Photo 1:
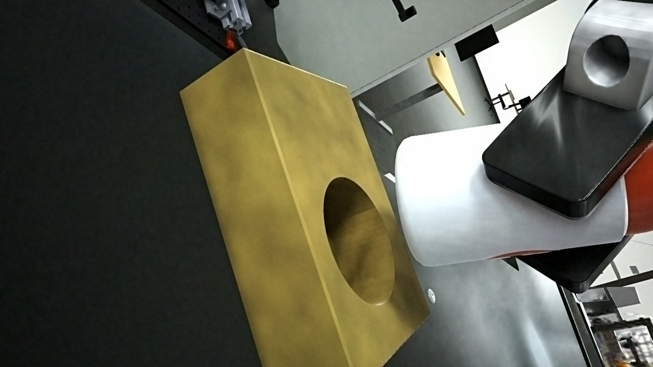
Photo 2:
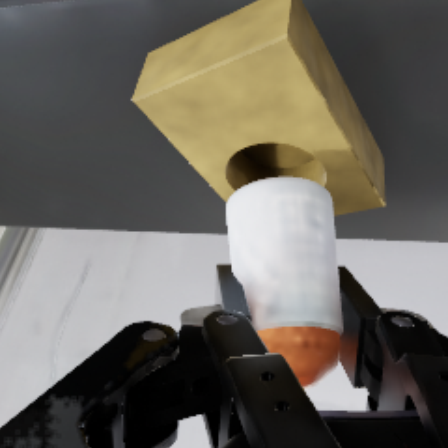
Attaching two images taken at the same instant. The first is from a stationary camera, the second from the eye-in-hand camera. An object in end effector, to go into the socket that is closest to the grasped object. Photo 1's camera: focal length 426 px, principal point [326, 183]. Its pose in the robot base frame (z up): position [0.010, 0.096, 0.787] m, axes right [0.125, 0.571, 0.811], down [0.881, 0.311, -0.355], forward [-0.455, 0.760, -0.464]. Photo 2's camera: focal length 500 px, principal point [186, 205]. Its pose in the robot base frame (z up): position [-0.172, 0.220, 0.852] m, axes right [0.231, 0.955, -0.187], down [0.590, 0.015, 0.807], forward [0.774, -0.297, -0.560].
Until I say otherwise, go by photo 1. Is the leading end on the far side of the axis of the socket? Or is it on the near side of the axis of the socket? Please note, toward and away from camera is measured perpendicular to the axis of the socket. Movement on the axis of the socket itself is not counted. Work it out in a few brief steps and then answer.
Photo 1: leading end at [412, 202], socket at [362, 238]
Photo 2: leading end at [277, 200], socket at [274, 176]
Let g be the gap along the axis, d the offset away from photo 1's camera, and s the offset downward in photo 1
s ≈ -4.7 mm
In photo 1 it looks 16.1 mm out along the axis: 0.9 g + 0.44 d + 0.01 s = 16.1
In photo 2 it looks 1.9 mm across the axis (right is positive): 0.85 d + 0.53 s = 1.9
Solving: g = 15.4 mm, d = 5.2 mm
So: Far side
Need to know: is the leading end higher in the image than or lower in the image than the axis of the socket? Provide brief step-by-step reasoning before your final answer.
Leading end at [412, 202], socket at [362, 238]
Gap along the axis ≈ 15.4 mm
Pushed straight in, it lands at [363, 220]
Its miss has a component of 16.8 px toward the top of the picture
Scale that way ≈ 3.56 px/mm
Offset = 16.8 / 3.56 = 4.7 mm
So: Higher
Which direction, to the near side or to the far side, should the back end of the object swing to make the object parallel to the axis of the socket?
Near side
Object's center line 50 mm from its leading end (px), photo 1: [630, 171]
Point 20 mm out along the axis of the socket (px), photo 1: [428, 215]
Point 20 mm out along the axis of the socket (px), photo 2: [269, 222]
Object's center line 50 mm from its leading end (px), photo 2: [291, 351]
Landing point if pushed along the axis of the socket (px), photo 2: [281, 165]
